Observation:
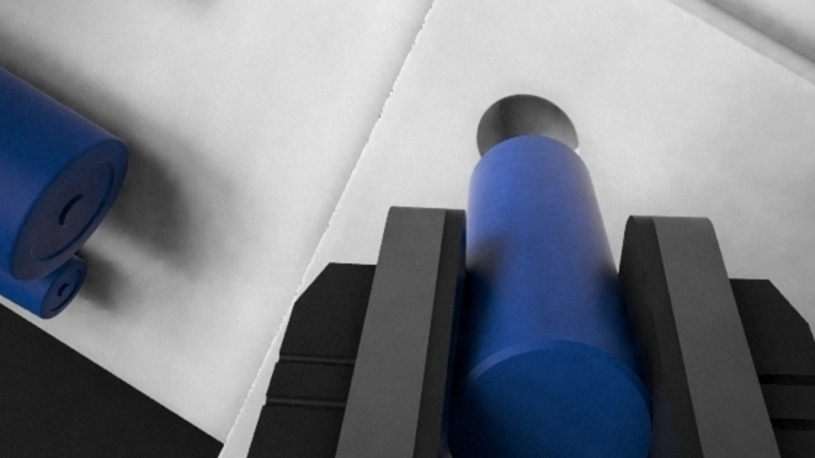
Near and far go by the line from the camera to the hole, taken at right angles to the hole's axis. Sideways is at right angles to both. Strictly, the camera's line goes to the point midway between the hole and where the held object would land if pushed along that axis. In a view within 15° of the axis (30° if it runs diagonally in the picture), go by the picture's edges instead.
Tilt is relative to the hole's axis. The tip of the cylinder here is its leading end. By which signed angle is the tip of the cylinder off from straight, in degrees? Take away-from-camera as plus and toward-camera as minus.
+12°
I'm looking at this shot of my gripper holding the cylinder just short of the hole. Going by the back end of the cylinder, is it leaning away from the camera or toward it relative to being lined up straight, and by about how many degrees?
Toward the camera, 12°
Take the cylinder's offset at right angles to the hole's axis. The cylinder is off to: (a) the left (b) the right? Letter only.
b
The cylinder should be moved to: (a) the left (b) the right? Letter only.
a
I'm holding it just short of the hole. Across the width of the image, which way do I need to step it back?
To the left.
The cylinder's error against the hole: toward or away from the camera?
Toward
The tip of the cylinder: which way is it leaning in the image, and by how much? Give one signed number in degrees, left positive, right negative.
11°
